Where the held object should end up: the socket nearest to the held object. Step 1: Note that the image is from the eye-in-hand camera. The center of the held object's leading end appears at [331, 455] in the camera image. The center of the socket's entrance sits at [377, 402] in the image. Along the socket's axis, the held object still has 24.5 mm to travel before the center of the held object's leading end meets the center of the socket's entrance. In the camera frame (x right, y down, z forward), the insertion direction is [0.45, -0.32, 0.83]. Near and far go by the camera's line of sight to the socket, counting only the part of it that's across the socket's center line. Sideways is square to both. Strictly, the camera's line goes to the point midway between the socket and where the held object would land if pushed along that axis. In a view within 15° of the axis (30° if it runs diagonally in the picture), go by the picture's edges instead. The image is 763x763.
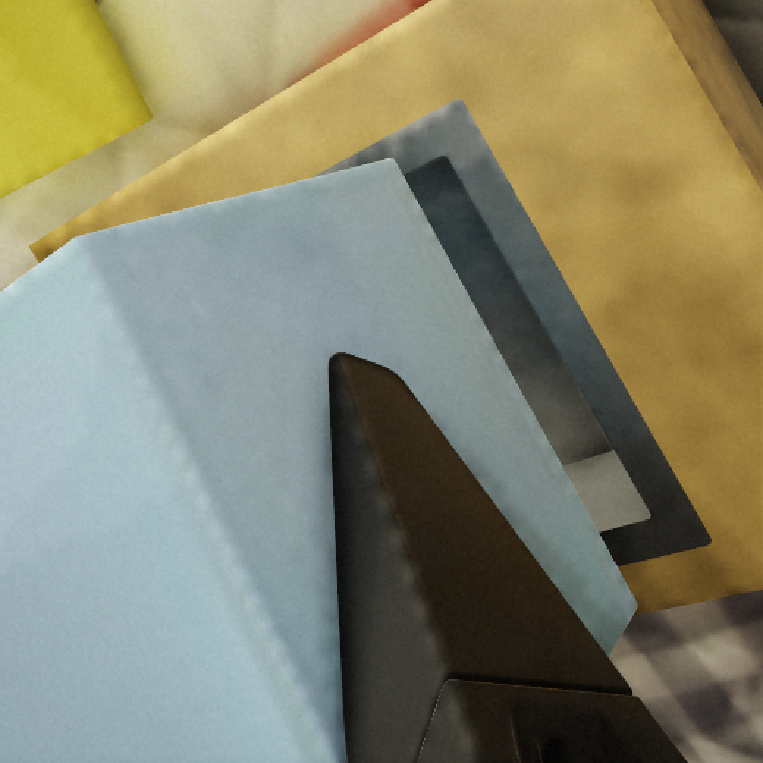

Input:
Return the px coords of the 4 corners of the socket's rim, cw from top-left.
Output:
[143, 307], [444, 154], [659, 516], [323, 602]
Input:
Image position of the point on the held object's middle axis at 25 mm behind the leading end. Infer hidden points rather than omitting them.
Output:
[230, 522]
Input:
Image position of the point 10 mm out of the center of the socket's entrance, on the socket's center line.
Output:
[357, 433]
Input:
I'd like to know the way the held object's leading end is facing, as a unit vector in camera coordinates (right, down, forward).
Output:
[0.58, -0.13, 0.80]
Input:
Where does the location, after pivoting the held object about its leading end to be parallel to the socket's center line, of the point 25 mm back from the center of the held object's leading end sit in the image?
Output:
[258, 564]
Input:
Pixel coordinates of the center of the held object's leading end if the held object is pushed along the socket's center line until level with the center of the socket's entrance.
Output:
[386, 375]
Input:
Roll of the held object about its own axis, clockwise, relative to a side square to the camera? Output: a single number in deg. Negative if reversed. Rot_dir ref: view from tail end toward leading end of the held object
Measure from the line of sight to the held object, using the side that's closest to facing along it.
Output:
+7
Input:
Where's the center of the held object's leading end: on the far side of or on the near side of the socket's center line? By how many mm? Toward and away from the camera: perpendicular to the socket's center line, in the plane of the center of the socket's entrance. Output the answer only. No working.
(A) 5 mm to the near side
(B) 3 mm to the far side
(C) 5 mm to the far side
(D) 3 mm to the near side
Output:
A
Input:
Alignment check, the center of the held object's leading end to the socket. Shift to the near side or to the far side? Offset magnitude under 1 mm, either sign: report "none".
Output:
Far side
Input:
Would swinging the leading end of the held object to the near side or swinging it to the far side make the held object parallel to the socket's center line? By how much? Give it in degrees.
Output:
5° to the near side
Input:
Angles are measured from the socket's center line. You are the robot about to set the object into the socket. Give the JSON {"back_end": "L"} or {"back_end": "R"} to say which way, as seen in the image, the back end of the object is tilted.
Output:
{"back_end": "L"}
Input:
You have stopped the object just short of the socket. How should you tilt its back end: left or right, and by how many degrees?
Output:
Right, 12°
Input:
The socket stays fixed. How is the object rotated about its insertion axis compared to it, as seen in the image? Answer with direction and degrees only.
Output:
counterclockwise 5 degrees
